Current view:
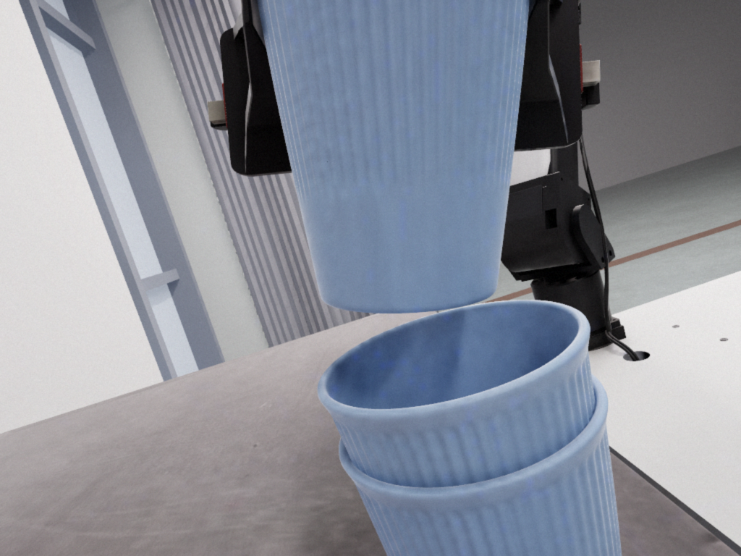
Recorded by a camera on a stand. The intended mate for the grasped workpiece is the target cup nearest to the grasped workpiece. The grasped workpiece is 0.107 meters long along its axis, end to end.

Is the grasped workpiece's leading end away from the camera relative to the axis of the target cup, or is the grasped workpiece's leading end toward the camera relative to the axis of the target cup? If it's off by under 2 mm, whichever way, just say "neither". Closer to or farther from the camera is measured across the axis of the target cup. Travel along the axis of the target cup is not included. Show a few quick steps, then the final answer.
Lower end at (407, 292), target cup at (444, 345)
Gap along the axis ≈ 17.6 mm
Pushed straight in, it lands at (422, 343)
Its miss has a component of 8.0 px away from the camera
Scale that way ≈ 0.97 px/mm
Offset = 8.0 / 0.97 = 8.2 mm
So: Away
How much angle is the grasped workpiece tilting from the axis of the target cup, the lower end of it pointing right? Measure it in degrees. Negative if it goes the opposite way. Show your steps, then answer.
Lower end at (407, 292)
50 mm back along its center line: (398, 131)
If it were straight, that would be at (362, 138)
The difference has a component of 37.4 px right
At about 3.3 px/mm, that's 37.4 / 3.3 = 11.3 mm
Its top leans asin(11.3 / 50) = 13° that way, so its lower end points left
So: -13
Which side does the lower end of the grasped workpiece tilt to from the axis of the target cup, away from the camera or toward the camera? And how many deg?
Away, 1°
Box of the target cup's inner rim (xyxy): [324, 302, 577, 407]
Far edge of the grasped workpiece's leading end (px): (404, 277)
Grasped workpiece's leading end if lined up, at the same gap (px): (429, 291)
